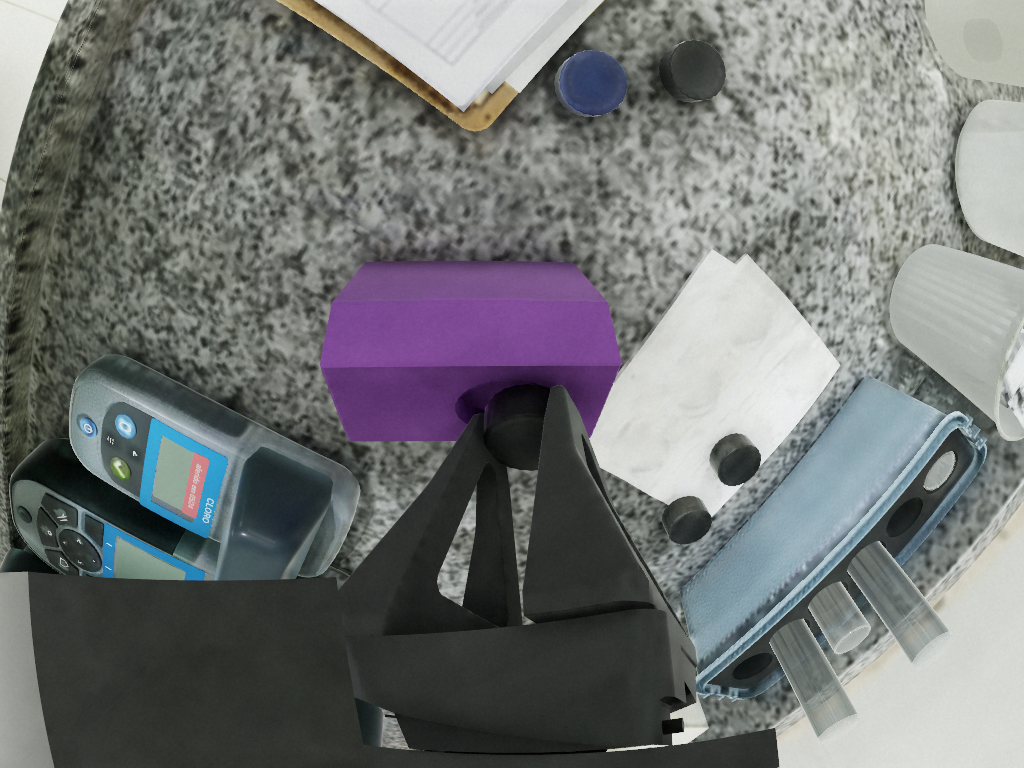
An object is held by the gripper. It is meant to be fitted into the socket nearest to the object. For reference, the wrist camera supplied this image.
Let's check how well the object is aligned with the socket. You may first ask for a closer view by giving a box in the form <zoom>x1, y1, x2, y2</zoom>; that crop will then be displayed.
<zoom>370, 280, 650, 560</zoom>
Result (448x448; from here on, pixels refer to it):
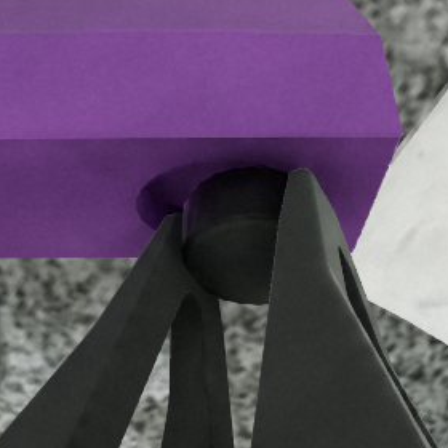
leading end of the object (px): [255, 213]
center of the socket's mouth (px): [217, 203]
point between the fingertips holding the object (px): [248, 212]
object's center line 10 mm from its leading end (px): [254, 253]
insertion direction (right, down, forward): [-0.06, -0.83, 0.56]
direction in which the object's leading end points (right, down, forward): [0.04, -0.69, 0.72]
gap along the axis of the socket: 3.6 mm
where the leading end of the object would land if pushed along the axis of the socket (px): [253, 197]

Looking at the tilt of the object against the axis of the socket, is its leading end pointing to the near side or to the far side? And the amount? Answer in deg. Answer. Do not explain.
far side, 12.4 deg

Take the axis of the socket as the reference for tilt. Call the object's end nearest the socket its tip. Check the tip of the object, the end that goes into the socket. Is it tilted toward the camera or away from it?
Away from it

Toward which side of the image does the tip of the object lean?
Right
